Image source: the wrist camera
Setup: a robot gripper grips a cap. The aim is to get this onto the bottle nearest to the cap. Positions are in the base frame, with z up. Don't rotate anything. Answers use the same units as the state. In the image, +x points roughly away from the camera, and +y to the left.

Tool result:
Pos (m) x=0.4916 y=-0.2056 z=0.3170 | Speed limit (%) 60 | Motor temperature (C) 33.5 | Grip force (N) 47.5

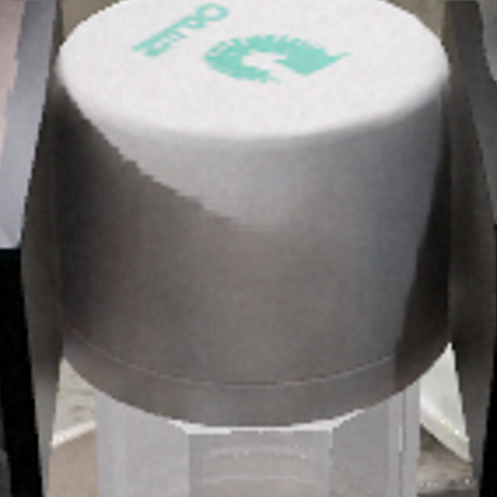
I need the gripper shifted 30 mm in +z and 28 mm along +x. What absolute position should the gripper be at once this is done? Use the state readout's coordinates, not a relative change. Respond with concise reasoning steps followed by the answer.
Now at x=0.4916 y=-0.2056 z=0.3170
Move by x=0.0280 y=0.0000 z=0.0300
x: 0.4916 + 0.0280 = 0.5196
y: -0.2056 + 0.0000 = -0.2056
z: 0.3170 + 0.0300 = 0.3470
Final answer: x=0.5196 y=-0.2056 z=0.3470
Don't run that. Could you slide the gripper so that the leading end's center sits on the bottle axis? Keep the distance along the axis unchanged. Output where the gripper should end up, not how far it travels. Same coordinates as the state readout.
x=0.4892 y=-0.2062 z=0.3170
